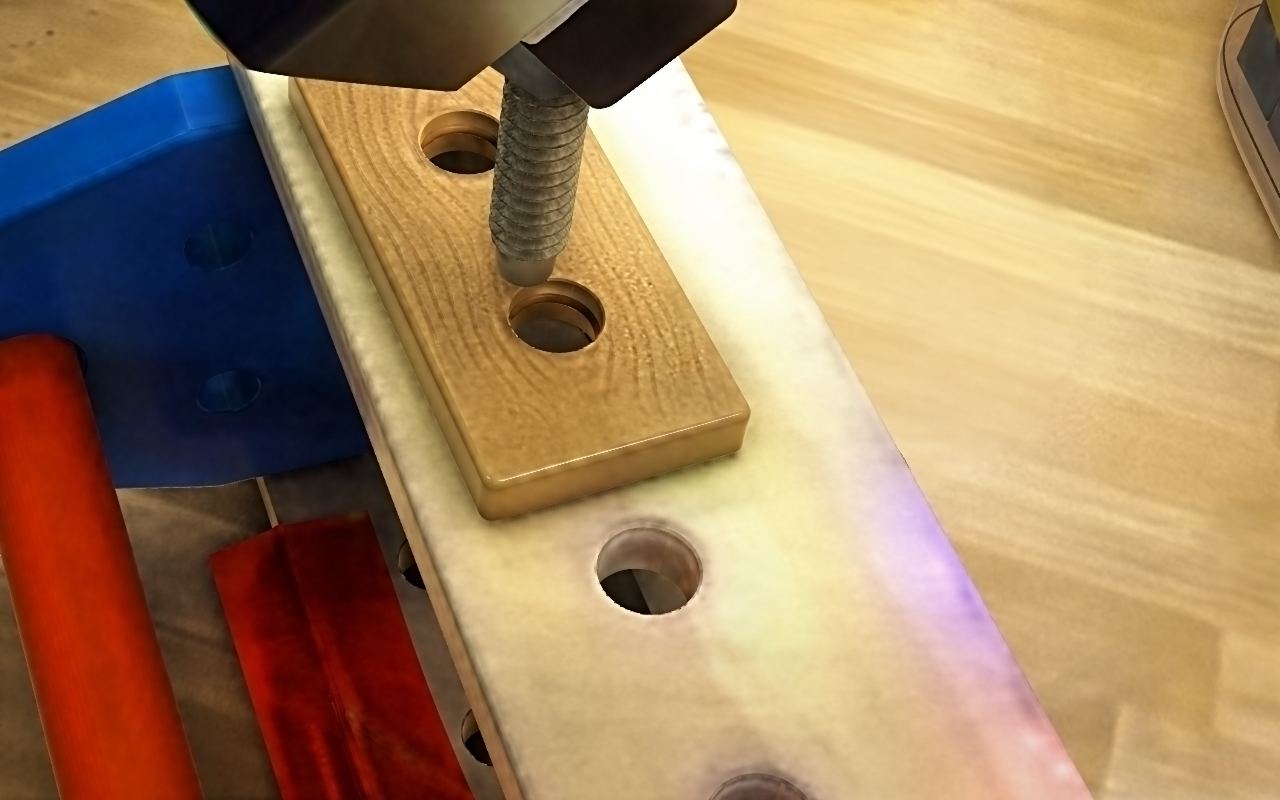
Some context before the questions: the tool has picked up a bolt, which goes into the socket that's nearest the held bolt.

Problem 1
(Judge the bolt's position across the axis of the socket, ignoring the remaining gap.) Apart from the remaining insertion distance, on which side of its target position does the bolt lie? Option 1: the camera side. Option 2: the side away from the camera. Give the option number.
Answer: 2
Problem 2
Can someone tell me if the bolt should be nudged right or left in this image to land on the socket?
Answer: It should be nudged right.
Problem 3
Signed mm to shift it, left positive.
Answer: -5.3 mm
